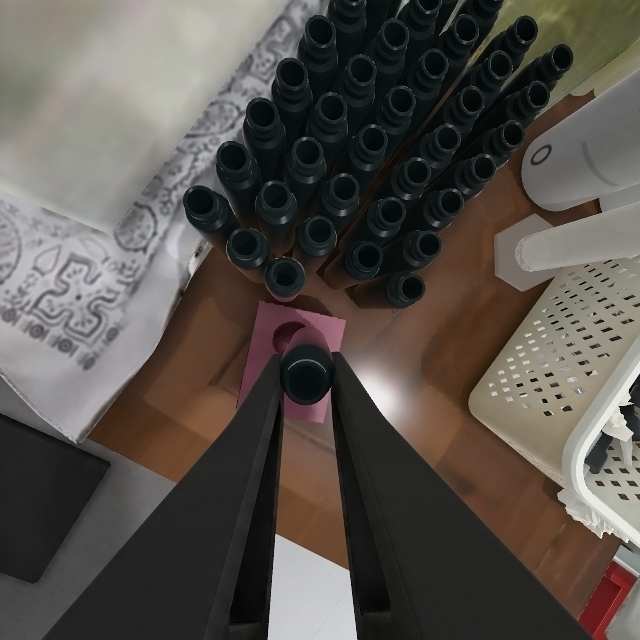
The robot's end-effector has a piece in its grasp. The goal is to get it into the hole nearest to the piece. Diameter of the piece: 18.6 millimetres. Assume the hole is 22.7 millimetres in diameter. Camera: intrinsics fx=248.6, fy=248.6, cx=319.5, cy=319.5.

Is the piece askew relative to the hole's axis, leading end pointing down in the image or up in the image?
Up

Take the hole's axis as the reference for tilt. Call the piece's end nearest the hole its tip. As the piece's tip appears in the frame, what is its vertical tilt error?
Tip tilted up

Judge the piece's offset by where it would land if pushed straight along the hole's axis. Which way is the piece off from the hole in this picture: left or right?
right

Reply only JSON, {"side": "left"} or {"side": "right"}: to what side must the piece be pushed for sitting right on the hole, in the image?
{"side": "left"}

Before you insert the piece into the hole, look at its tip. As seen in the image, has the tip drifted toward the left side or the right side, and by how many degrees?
The right side, 6 degrees

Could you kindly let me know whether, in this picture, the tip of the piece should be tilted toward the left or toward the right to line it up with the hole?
The tip should be tilted toward the left.
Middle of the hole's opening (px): [292, 342]
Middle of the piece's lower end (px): [308, 344]
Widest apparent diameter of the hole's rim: 43 px
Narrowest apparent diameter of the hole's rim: 42 px
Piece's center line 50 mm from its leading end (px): [307, 370]
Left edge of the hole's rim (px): [271, 342]
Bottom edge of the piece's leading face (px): [308, 361]
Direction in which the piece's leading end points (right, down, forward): [-0.04, -0.07, 1.00]
